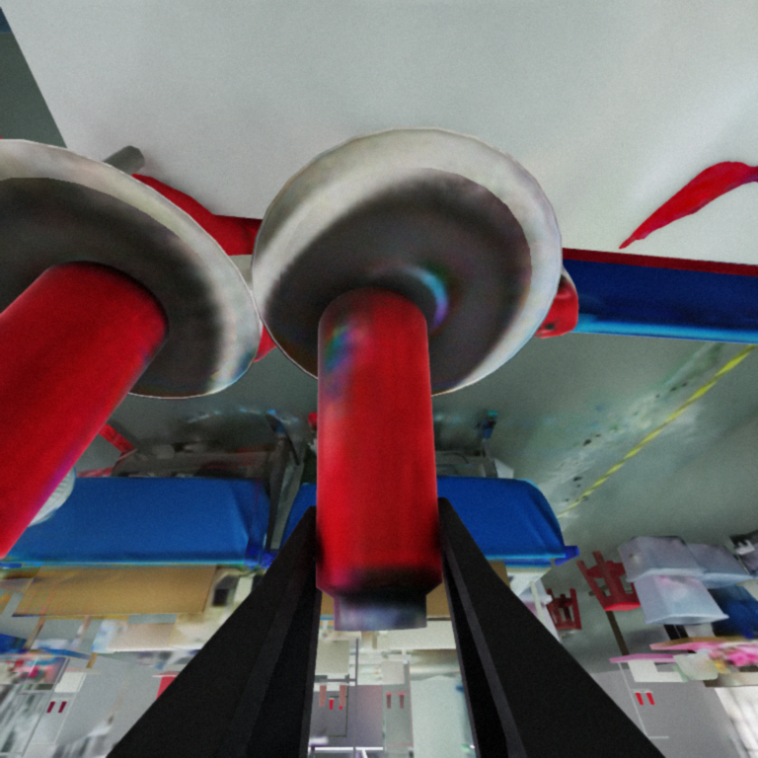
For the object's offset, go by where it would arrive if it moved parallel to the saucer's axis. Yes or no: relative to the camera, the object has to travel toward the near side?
Yes
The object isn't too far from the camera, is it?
Yes, it is.
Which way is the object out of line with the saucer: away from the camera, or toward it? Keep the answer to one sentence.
It is out of line away from the camera.
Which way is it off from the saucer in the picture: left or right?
Left
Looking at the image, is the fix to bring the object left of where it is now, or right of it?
The fix is to bring it right.
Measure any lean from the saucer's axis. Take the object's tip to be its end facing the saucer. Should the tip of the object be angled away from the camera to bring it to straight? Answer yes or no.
yes
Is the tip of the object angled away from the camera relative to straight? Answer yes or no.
no
